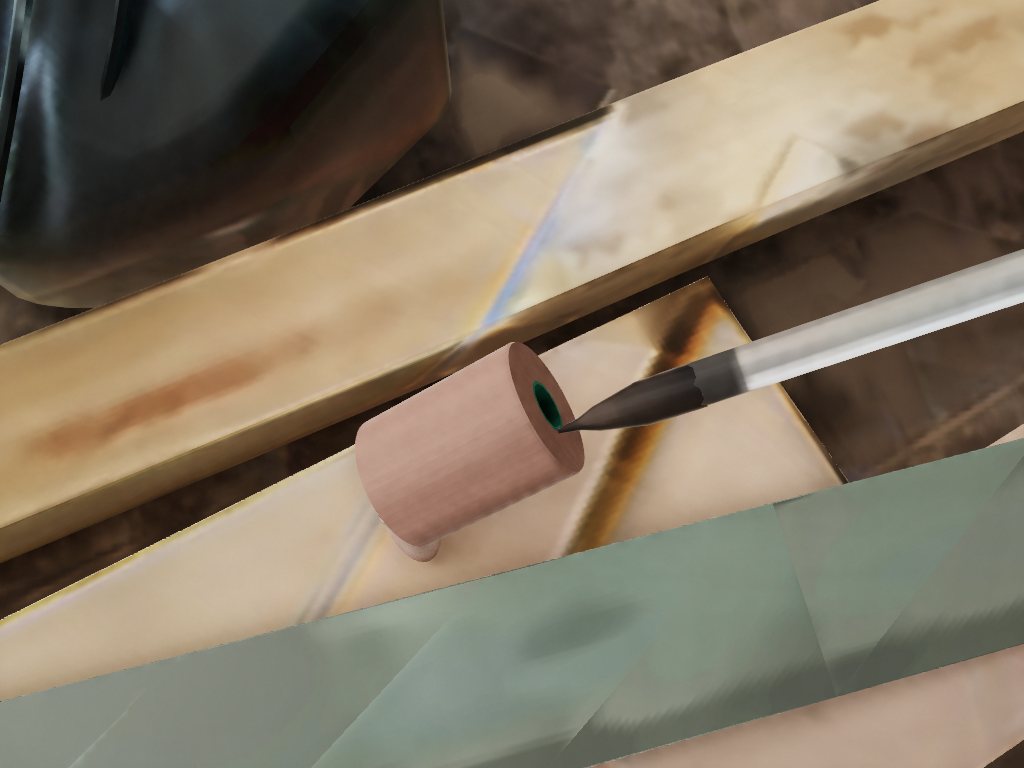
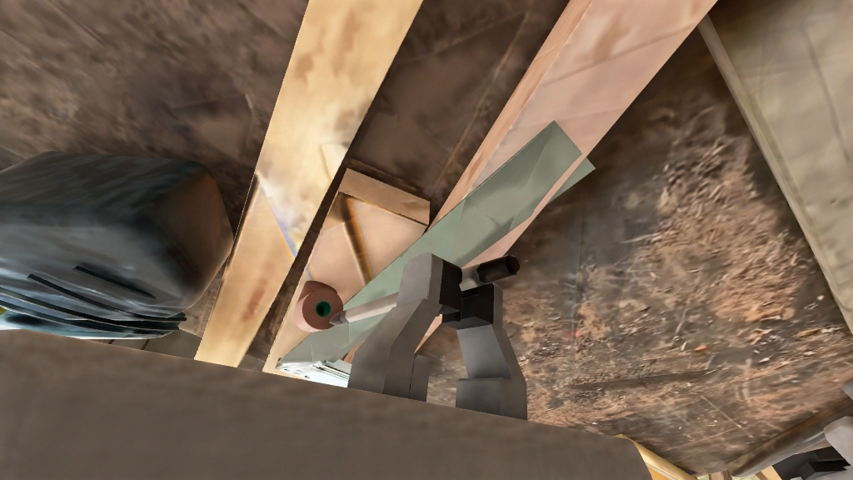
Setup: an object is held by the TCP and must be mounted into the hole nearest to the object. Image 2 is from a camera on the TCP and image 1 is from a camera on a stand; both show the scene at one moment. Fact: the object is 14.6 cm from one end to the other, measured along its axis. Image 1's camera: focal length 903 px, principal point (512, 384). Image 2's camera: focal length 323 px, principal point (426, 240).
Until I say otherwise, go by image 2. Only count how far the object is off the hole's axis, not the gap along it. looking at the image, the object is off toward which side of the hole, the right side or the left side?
the right side

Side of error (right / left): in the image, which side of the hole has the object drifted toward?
Right

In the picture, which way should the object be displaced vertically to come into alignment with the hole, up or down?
Up

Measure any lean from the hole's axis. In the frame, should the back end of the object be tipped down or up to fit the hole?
down

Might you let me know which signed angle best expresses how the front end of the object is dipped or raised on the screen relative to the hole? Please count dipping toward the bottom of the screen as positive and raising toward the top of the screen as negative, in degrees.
+3°
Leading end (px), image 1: (558, 431)
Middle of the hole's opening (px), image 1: (547, 405)
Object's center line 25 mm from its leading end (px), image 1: (699, 384)
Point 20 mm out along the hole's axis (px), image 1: (646, 355)
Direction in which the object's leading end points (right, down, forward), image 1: [-0.91, 0.32, 0.25]
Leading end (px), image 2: (329, 322)
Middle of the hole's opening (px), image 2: (323, 308)
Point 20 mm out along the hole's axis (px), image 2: (331, 305)
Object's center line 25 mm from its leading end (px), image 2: (346, 316)
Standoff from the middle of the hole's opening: 2.1 mm
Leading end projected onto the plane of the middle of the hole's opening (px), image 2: (328, 322)
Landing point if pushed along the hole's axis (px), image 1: (547, 436)

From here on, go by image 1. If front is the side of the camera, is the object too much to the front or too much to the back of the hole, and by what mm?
Too much to the front, 8.0 mm.
